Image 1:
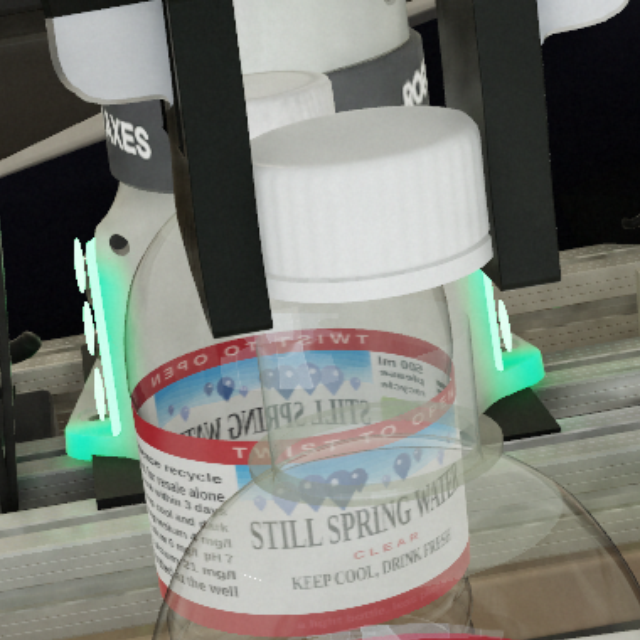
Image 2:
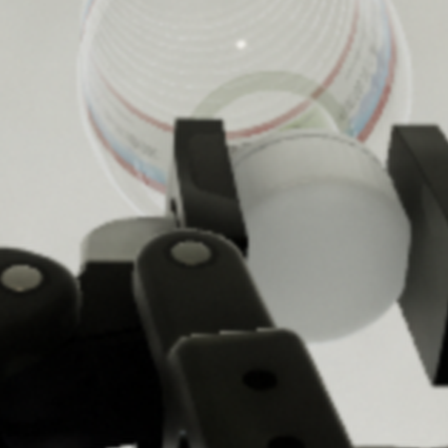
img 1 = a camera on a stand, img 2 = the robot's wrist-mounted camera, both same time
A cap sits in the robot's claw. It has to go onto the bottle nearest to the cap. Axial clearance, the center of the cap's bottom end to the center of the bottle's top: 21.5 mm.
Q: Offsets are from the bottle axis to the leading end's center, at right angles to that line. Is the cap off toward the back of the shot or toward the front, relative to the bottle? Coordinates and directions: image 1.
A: Toward the back
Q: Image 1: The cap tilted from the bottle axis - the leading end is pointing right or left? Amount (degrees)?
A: 0 degrees
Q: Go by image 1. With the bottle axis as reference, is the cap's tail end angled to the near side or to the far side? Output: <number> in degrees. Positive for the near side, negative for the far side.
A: 0
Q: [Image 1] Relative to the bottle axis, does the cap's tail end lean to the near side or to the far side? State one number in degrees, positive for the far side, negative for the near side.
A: 0
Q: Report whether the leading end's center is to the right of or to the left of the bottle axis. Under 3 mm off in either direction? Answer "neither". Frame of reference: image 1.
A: neither
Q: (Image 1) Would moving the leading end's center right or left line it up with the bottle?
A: Left
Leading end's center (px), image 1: [368, 262]
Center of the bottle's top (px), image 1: [373, 443]
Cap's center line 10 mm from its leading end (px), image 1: [358, 176]
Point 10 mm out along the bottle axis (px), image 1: [365, 363]
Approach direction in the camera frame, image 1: [0.15, 0.92, 0.37]
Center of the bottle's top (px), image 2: [268, 159]
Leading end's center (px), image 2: [300, 214]
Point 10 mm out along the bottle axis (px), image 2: [277, 186]
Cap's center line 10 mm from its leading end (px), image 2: [311, 248]
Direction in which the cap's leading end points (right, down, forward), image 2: [-0.01, -0.33, 0.95]
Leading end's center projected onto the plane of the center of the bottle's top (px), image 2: [279, 153]
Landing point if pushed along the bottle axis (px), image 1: [386, 438]
